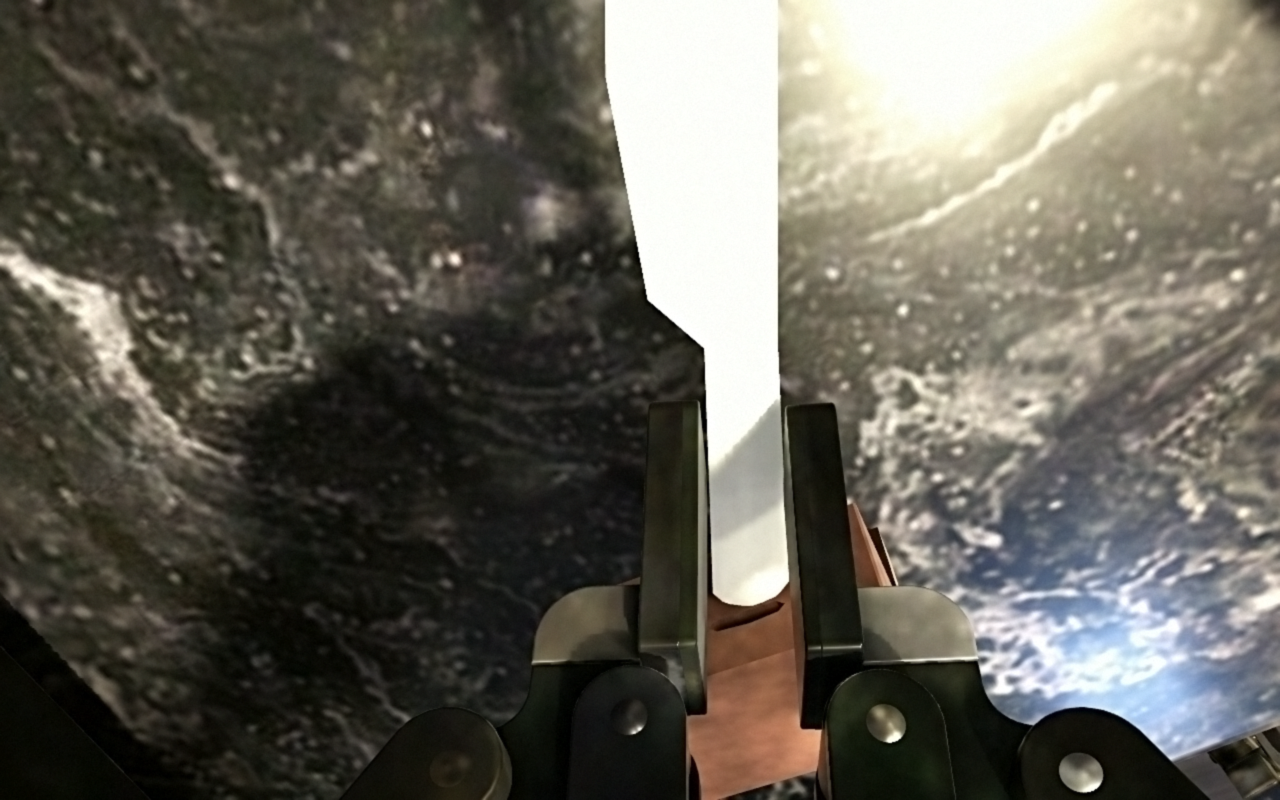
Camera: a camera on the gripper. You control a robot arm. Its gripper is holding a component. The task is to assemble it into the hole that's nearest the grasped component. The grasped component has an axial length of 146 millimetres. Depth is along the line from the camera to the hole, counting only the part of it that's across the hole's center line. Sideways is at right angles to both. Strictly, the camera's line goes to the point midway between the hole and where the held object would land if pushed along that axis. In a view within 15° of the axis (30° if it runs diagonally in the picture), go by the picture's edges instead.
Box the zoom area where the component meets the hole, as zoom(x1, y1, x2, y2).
zoom(560, 400, 870, 710)
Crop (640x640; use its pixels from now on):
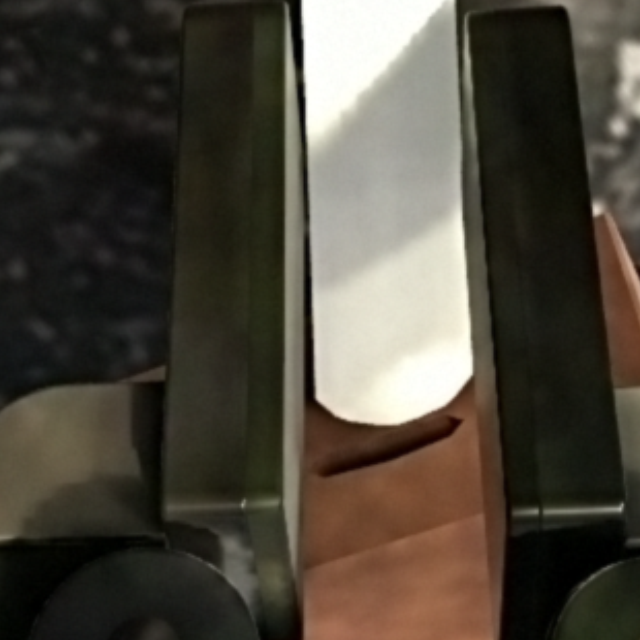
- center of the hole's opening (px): (385, 448)
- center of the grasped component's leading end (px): (398, 415)
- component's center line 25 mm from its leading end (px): (383, 262)
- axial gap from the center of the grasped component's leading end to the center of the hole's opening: 0.9 mm
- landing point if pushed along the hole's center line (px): (401, 421)
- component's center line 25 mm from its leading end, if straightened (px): (293, 249)
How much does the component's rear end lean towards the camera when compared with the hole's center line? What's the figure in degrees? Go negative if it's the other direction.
12
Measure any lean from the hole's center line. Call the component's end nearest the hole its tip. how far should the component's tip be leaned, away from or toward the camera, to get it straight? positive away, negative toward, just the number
-12°
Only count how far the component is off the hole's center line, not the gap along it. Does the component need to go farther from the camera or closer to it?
Closer to the camera, by 1.4 mm.
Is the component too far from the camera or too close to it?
Too far from the camera, by 1.4 mm.
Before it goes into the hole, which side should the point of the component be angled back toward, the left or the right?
It should be angled back toward the right.
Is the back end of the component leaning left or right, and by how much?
Right, 12°
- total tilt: 17°
